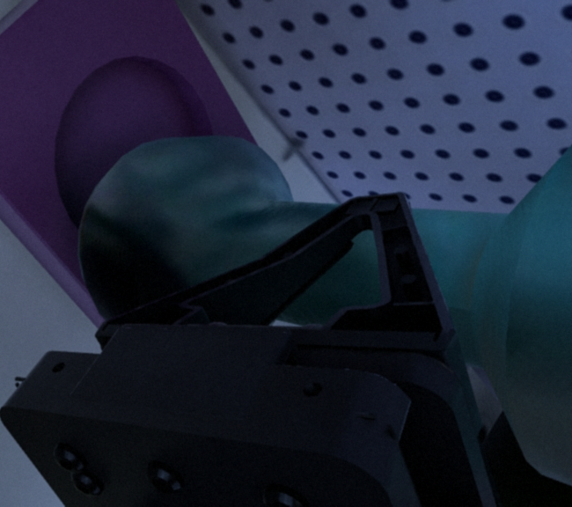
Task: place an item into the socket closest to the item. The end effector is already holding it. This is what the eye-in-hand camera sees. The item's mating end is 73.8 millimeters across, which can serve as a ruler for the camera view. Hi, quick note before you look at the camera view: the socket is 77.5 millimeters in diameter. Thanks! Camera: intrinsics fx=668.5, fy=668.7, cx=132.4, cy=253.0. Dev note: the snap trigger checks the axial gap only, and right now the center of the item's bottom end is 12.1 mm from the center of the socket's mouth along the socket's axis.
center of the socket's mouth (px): [141, 159]
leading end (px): [149, 240]
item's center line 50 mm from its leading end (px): [246, 255]
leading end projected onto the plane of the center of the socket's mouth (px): [130, 237]
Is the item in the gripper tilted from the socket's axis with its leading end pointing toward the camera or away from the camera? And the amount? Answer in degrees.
toward, 1.0°
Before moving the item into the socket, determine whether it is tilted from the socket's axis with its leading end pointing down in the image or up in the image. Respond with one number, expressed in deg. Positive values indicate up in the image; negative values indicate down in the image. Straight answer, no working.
-1.1
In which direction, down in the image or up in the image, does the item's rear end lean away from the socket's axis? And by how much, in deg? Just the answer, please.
up, 1.1°
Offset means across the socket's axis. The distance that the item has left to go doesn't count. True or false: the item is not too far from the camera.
True
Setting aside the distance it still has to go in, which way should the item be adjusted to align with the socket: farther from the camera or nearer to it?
Farther
